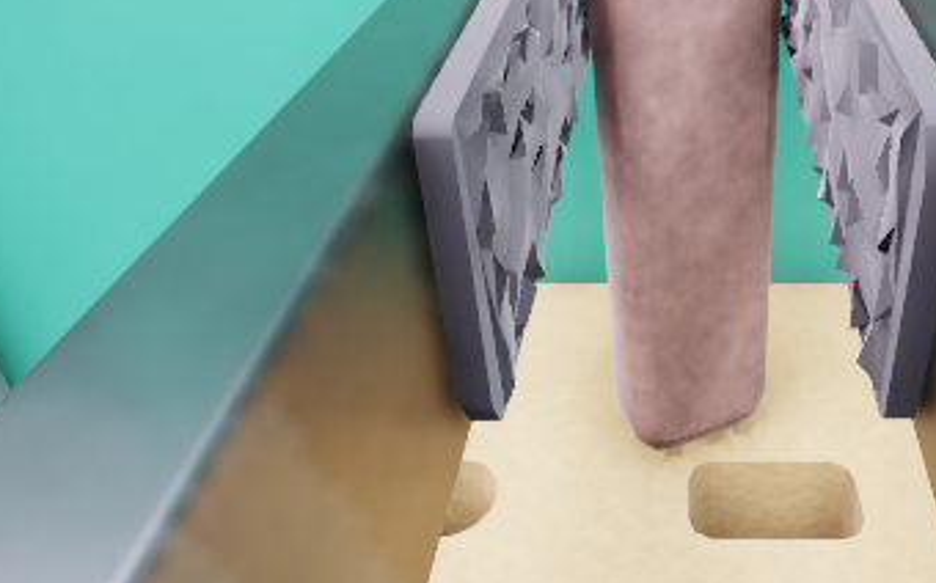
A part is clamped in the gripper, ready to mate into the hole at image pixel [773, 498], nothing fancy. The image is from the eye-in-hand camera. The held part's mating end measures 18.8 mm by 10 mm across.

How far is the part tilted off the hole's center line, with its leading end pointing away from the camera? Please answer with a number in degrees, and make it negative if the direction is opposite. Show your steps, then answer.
If it were straight, the part would be seen about 49° from end-on
It's seen about 49° from end-on
Its tail end leans 49 - 49 = 0°
=> 0
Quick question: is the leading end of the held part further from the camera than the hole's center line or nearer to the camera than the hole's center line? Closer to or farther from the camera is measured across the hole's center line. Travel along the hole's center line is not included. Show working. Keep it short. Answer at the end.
Leading end at (691, 418), hole at (773, 498)
Gap along the axis ≈ 0.3 mm
Pushed straight in, it lands at (691, 421)
Its miss has a component of 73.7 px further from the camera
Scale that way ≈ 6.42 px/mm
Offset = 73.7 / 6.42 = 11.5 mm
=> further
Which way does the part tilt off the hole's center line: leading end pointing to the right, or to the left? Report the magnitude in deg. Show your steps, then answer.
Leading end at (691, 418)
50 mm back along its center line: (689, 45)
If it were straight, that would be at (688, 44)
The difference has a component of 0.7 px to the right
At about 8.87 px/mm, that's 0.7 / 8.87 = 0.1 mm
Its tail end leans asin(0.1 / 50) = 0° that way
=> 0°
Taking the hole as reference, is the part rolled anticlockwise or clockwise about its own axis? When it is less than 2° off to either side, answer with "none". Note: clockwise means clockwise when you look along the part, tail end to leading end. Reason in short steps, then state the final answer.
Across its leading end, its midline runs from (635, 438) to (744, 400)
Matched to the hole, that would run from (631, 418) to (751, 419)
So it's rolled about 26° anticlockwise
=> anticlockwise
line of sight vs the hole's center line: 45°
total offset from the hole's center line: 15.2 mm
